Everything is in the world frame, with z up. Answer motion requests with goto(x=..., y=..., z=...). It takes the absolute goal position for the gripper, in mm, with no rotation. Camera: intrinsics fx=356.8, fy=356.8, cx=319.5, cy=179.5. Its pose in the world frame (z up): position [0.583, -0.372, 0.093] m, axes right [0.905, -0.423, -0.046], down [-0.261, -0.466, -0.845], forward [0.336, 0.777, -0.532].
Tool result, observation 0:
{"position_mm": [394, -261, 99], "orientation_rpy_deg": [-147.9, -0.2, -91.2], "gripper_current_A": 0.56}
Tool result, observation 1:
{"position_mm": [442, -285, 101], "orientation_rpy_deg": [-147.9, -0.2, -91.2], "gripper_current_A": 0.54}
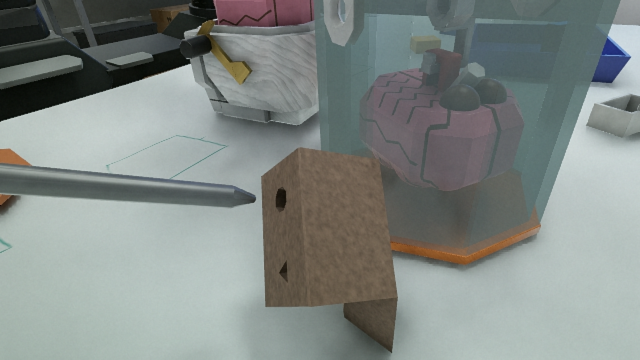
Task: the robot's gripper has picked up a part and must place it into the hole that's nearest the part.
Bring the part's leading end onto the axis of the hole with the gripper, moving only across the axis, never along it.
goto(x=443, y=-288, z=103)

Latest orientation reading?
[-147.9, -0.2, -91.2]
